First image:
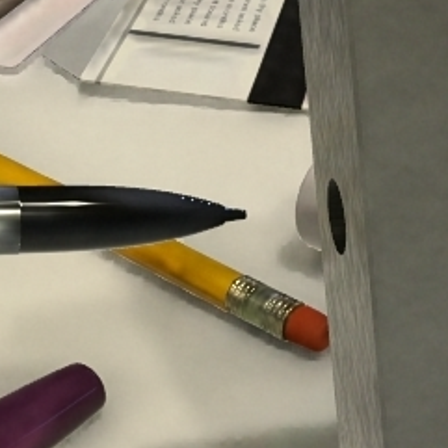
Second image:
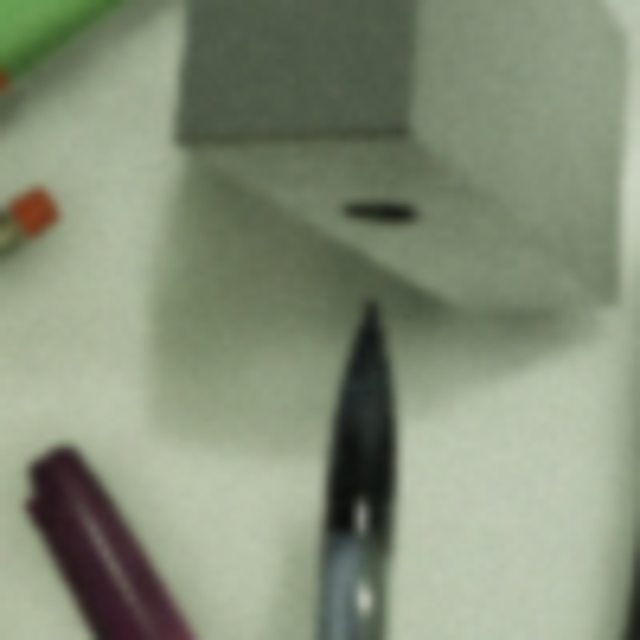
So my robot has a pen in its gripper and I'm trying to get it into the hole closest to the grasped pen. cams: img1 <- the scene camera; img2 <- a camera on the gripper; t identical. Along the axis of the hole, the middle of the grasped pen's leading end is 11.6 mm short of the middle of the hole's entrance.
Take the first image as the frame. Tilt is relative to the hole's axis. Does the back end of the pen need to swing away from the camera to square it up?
Yes
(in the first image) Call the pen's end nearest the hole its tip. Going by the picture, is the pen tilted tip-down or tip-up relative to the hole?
tip-down
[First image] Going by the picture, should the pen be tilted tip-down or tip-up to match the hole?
tip-up
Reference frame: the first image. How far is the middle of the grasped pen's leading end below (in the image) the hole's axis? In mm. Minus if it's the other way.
-1.8
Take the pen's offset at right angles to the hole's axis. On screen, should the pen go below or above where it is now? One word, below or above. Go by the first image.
below
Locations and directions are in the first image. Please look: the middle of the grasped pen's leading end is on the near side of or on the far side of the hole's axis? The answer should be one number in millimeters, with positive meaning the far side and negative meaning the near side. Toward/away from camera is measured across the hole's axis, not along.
-0.8
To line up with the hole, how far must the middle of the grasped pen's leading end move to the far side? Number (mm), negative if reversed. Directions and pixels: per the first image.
0.8
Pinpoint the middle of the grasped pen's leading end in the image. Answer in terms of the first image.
[245, 214]
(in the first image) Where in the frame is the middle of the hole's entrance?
[336, 217]
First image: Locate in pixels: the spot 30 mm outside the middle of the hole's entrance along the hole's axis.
[100, 248]
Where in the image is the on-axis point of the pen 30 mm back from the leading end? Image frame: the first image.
[5, 220]
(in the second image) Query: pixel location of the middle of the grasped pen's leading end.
[372, 302]
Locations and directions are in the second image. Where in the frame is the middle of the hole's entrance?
[381, 212]
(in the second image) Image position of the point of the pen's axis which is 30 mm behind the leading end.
[357, 551]
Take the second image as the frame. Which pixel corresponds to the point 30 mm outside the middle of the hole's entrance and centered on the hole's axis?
[362, 457]
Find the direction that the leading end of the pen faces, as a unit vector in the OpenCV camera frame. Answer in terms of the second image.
[0.07, -0.94, 0.33]
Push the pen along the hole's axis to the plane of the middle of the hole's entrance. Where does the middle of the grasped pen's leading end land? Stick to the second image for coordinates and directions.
[378, 209]
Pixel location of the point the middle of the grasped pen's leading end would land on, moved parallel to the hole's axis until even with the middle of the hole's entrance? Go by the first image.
[336, 202]
